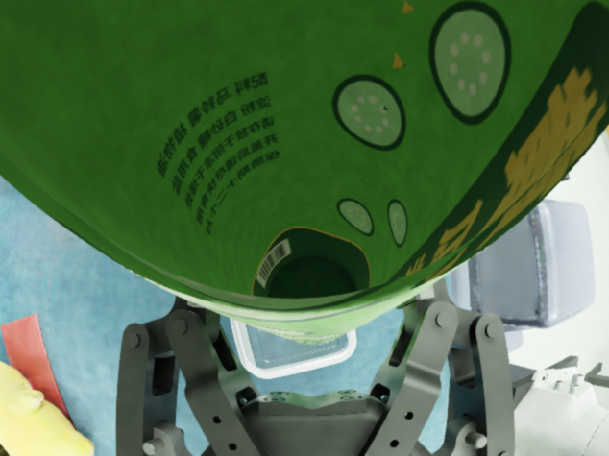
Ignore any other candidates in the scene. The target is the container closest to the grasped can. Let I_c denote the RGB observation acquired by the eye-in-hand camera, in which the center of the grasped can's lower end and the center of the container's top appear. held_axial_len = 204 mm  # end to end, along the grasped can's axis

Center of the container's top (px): [289, 301]
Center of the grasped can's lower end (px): [312, 299]
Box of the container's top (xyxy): [221, 220, 356, 379]
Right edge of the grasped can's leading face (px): [358, 296]
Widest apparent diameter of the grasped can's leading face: 91 px
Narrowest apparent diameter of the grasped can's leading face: 88 px
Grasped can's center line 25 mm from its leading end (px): [312, 292]
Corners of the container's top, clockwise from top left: [221, 241], [325, 220], [356, 354], [253, 379]
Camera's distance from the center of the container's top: 20.9 cm
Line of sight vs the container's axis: 5°
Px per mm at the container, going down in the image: 1.3
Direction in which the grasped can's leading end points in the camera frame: [0.05, 0.44, 0.90]
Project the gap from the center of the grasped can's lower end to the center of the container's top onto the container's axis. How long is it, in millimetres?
Hard to tell when looking along the axis: roughly 1 to 23 mm. A look from the side would help.
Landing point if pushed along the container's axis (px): [309, 298]
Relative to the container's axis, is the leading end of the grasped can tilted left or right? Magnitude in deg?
Right, 8°
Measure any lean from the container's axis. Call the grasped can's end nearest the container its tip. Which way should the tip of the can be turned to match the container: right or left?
Left
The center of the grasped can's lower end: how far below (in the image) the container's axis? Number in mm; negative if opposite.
-2.4
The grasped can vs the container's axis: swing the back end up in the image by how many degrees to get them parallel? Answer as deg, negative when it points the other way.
-14
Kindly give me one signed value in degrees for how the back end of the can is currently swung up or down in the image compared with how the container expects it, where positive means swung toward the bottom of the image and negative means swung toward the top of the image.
-14°
